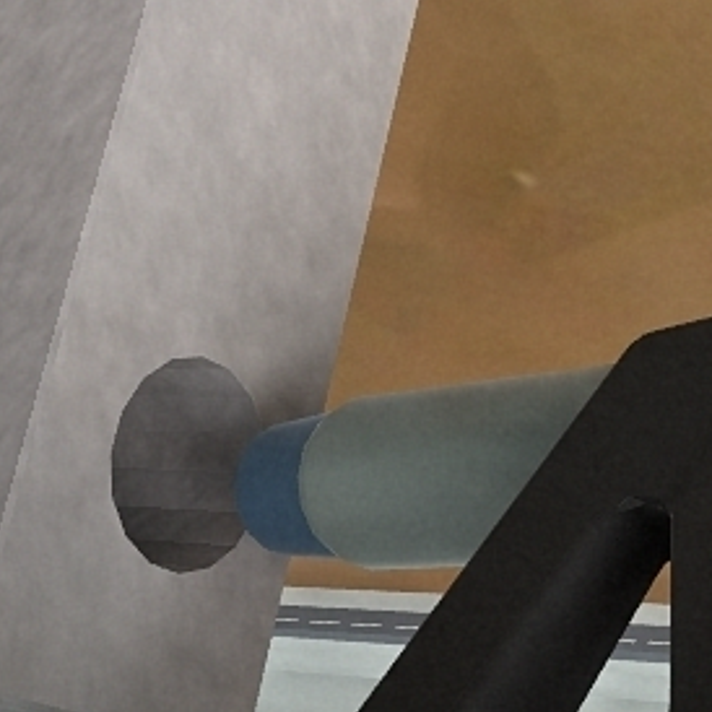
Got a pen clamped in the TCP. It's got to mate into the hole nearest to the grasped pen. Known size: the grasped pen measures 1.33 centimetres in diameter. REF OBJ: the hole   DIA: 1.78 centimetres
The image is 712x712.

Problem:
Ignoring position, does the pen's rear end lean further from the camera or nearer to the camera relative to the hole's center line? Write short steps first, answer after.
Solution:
If it were straight, the pen would be seen about 48° from end-on
It's seen about 37° from end-on
Its rear end leans 48 - 37 = 11° nearer to the camera, so its leading end points further from the camera
Answer: Nearer
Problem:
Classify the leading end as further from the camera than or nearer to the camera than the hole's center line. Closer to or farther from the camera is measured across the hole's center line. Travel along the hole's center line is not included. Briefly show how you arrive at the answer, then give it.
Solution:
Leading end at (289, 489), hole at (191, 464)
Gap along the axis ≈ 9.0 mm
Pushed straight in, it lands at (209, 485)
Its miss has a component of 19.4 px further from the camera
Scale that way ≈ 8.45 px/mm
Offset = 19.4 / 8.45 = 2.3 mm
Answer: Further
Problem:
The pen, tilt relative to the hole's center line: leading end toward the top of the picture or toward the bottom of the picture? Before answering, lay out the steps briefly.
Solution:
Leading end at (289, 489)
20 mm back along its center line: (452, 475)
If it were straight, that would be at (486, 498)
The difference has a component of 22.0 px toward the top of the picture
At about 13.37 px/mm, that's 22.0 / 13.37 = 1.6 mm
Its rear end leans asin(1.6 / 20) = 5° that way, so its leading end points toward the bottom of the picture
Answer: Down
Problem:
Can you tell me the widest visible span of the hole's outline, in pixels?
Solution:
219 px
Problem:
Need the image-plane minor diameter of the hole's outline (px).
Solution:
153 px
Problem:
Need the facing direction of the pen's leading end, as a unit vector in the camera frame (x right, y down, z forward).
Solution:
[-0.70, 0.13, 0.70]
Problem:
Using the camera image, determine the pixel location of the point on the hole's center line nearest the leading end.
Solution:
(271, 467)
